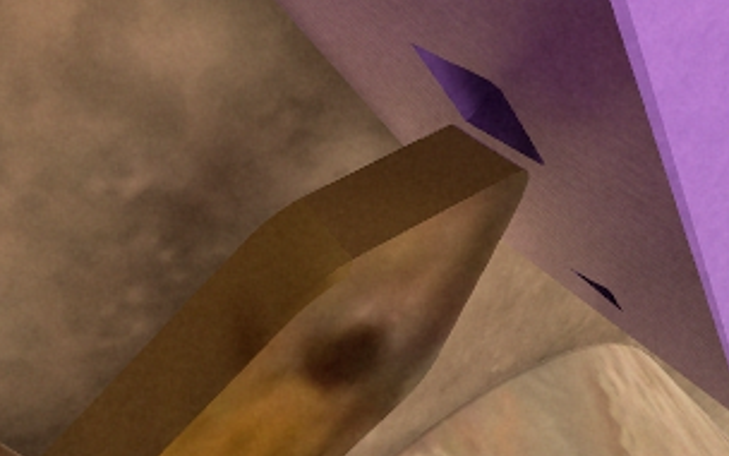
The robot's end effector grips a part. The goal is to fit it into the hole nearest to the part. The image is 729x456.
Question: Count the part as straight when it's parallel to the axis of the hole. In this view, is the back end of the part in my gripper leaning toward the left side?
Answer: Yes
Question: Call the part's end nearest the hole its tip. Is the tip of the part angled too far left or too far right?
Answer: Too far right
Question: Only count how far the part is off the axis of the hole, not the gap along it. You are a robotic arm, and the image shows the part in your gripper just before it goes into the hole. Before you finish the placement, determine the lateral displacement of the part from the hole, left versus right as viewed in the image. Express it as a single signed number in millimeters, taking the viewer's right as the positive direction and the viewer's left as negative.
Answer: +5 mm
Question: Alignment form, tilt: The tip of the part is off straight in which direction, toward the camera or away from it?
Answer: The tip is off straight by 2° toward the camera.
